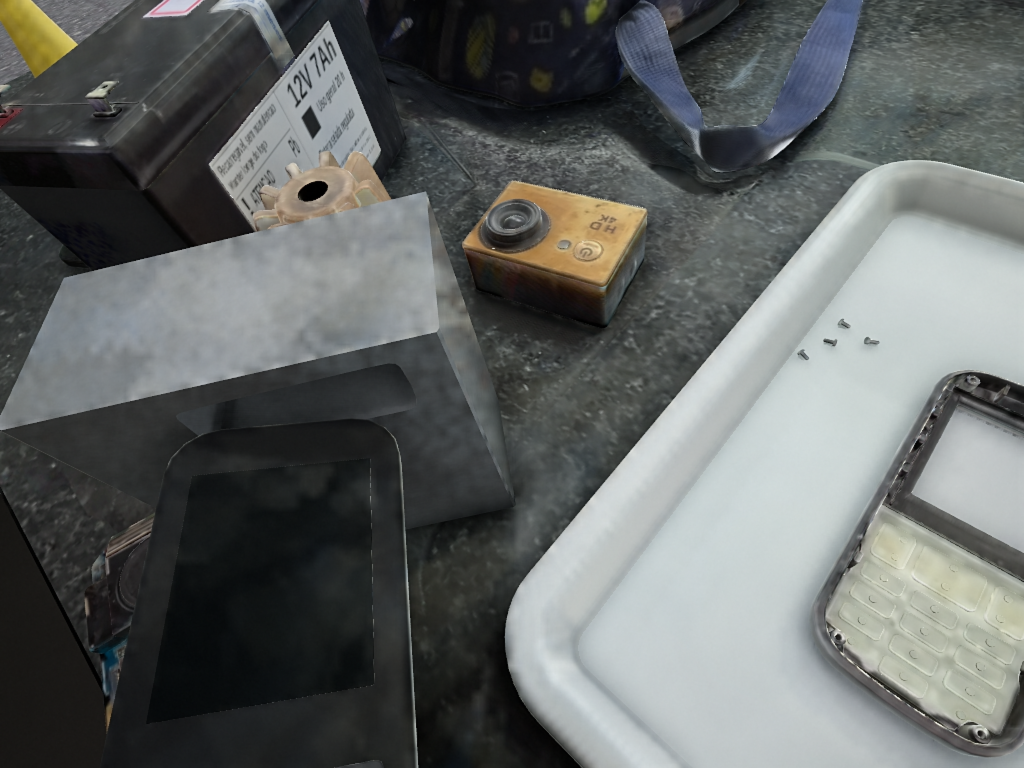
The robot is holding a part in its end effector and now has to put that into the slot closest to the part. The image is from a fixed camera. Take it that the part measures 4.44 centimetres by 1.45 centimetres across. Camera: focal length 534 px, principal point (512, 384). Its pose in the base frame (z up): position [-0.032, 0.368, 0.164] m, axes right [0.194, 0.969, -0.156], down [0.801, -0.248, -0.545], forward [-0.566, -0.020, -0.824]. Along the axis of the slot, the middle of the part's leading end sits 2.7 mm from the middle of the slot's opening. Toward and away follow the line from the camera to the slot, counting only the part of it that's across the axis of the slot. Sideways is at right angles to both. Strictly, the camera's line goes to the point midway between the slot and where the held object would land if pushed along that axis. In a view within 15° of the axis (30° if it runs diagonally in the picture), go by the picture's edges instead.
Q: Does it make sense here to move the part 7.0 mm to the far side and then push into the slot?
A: Not yet. That move goes the wrong way. Roll the part 16° counterclockwise, as seen from its tail end. Move the part 7.0 mm to the near side. Then guide it straight in.
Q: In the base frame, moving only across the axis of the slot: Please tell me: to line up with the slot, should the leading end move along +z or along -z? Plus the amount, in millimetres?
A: 5.8 mm +z
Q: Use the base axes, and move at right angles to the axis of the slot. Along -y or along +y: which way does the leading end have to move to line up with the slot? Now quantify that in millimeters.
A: 4.0 mm +y
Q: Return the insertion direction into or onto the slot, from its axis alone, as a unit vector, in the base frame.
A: [-1.00, 0.04, 0.00]
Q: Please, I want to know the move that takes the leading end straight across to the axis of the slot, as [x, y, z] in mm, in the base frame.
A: [0.2, 4.0, 5.8]
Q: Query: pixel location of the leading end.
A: (295, 437)
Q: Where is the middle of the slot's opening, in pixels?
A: (301, 408)
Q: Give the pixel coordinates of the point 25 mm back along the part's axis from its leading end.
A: (286, 552)
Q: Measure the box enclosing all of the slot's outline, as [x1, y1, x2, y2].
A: [166, 361, 423, 451]
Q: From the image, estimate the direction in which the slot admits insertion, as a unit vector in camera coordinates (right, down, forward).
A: [-0.15, -0.81, 0.56]
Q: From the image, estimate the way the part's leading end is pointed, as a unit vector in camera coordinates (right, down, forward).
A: [-0.17, -0.81, 0.56]
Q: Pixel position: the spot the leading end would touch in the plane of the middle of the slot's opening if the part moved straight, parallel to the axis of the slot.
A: (296, 426)
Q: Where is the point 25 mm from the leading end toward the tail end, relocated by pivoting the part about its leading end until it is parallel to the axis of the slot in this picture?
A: (284, 552)
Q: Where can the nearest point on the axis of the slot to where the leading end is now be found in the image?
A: (300, 419)
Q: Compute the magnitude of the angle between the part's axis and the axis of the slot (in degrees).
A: 1
